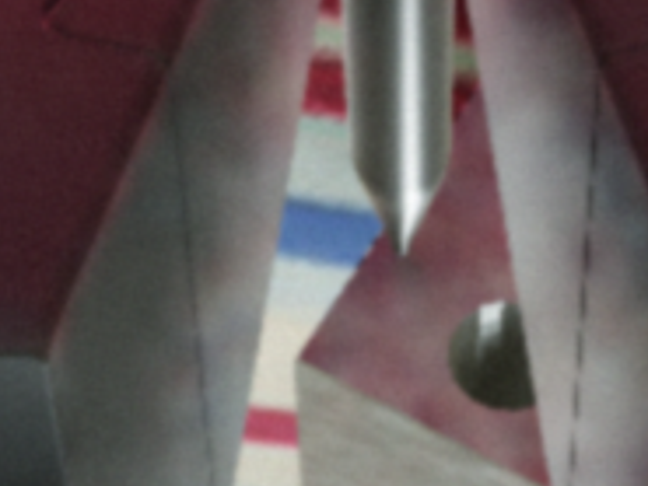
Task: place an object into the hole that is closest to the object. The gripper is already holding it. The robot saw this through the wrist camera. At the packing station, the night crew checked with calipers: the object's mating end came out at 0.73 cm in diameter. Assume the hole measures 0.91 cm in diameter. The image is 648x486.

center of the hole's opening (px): [508, 356]
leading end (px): [401, 251]
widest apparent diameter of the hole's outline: 122 px
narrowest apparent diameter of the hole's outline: 107 px
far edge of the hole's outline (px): [510, 301]
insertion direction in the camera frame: [-0.01, 0.53, 0.85]
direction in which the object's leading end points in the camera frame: [0.01, 0.52, 0.86]

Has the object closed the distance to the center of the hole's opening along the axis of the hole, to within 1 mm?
yes
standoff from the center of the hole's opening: 0.3 mm
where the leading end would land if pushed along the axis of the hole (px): [401, 253]
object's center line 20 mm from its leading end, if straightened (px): [404, 115]

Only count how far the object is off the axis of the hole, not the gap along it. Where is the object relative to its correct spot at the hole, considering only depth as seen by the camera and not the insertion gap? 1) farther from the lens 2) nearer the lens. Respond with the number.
1

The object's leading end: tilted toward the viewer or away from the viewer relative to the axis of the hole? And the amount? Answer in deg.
1° away
